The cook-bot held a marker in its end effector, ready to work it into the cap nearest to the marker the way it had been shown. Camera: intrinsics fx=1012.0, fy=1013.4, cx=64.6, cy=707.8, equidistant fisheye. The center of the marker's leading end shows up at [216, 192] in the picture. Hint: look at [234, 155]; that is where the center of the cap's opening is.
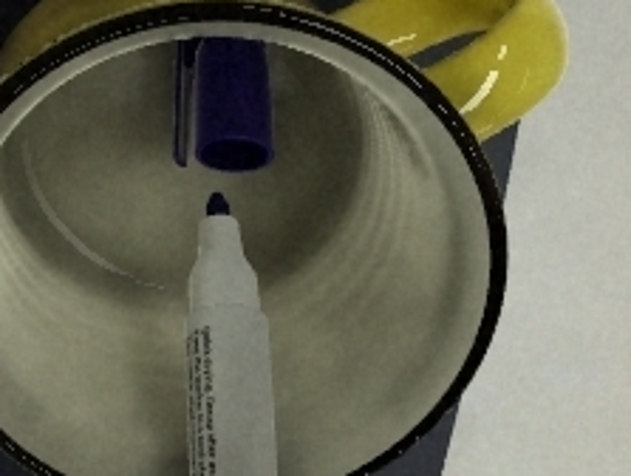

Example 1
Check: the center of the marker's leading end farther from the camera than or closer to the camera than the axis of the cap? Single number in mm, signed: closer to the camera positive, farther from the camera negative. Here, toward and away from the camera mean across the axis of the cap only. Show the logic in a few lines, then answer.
Leading end at [216, 192], cap at [234, 155]
Gap along the axis ≈ 10.1 mm
Pushed straight in, it lands at [216, 147]
Its miss has a component of 7.5 px closer to the camera
Scale that way ≈ 2.42 px/mm
Offset = 7.5 / 2.42 = 3.1 mm
=> +3.1

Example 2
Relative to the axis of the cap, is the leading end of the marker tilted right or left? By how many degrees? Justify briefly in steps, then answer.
Leading end at [216, 192]
50 mm back along its center line: [231, 434]
If it were straight, that would be at [216, 444]
The difference has a component of 15.5 px right
At about 5.73 px/mm, that's 15.5 / 5.73 = 2.7 mm
Its back end leans asin(2.7 / 50) = 3° that way, so its leading end points left
=> 3 degrees left

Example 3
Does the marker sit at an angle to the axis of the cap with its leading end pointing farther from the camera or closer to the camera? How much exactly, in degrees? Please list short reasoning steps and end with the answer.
If it were straight, the marker would be seen about 63° from end-on
It's seen about 56° from end-on
Its back end leans 63 - 56 = 7° closer to the camera, so its leading end points farther from the camera
=> 7 degrees farther

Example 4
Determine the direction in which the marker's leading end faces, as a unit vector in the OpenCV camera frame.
[0.00, -1.00, 0.09]

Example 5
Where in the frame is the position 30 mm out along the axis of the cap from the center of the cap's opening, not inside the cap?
[236, 293]

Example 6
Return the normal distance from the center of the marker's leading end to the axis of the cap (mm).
4.7

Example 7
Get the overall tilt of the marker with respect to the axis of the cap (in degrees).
8
